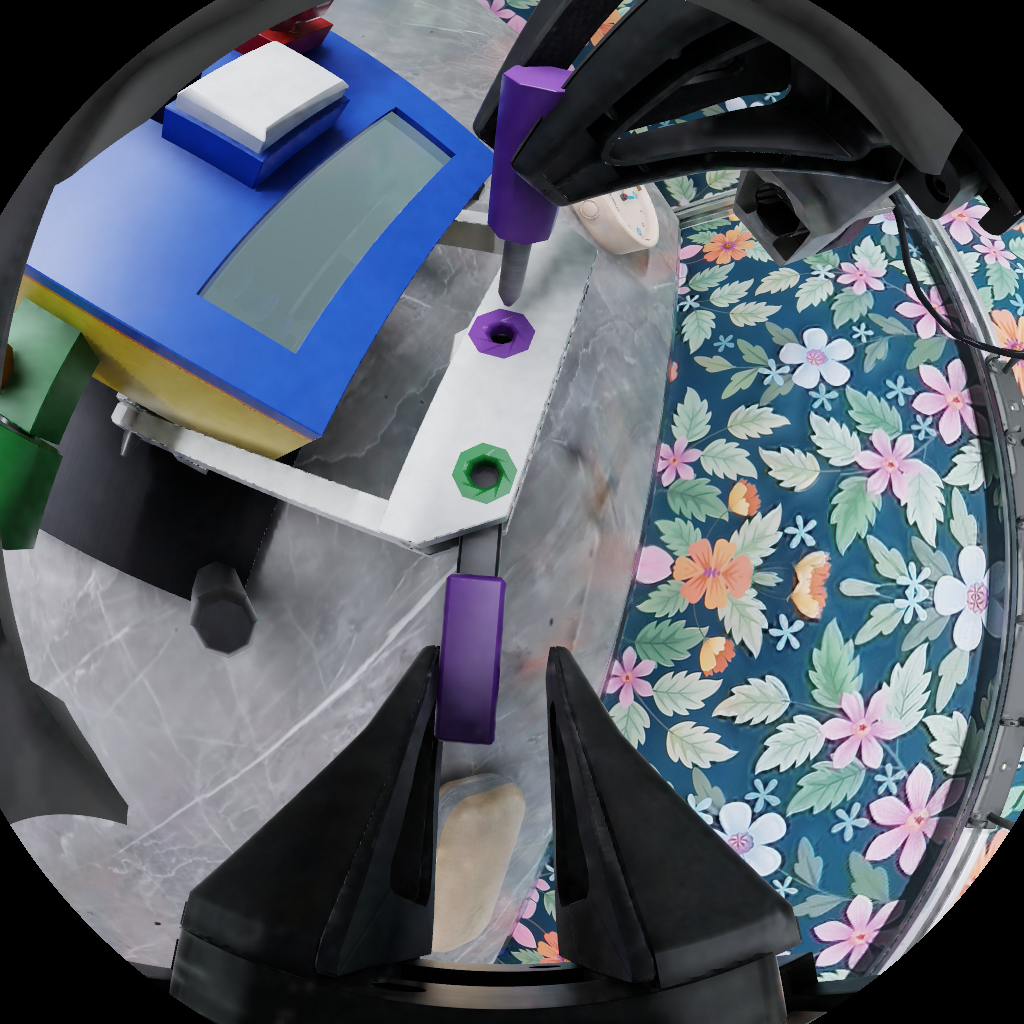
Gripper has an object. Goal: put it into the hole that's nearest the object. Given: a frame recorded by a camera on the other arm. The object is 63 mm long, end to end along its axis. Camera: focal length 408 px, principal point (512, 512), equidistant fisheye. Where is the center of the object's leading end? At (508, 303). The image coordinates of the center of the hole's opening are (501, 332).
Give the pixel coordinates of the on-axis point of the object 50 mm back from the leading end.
(537, 139)
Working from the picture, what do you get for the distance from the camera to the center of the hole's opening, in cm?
11.4 cm
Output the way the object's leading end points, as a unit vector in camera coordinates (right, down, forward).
[-0.10, 0.16, 0.98]
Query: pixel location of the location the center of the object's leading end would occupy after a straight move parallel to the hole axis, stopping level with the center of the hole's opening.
(507, 320)
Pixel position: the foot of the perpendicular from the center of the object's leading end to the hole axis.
(501, 315)
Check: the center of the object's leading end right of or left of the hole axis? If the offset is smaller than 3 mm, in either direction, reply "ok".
ok
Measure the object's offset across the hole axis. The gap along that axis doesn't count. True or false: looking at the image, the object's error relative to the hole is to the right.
True
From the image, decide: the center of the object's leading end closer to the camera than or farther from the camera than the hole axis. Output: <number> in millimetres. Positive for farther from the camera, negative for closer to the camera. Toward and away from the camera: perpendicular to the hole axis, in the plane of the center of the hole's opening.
4.3
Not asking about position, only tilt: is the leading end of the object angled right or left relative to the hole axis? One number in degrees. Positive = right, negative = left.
-4.6
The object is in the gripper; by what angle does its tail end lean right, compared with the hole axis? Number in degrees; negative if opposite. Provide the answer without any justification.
4.6
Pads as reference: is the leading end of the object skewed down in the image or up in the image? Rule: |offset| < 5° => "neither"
neither
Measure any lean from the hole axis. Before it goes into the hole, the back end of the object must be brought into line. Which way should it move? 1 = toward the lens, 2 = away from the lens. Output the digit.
2
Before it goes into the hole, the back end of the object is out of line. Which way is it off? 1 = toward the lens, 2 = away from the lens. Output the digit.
1
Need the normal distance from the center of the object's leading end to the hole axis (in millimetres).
4.5 mm
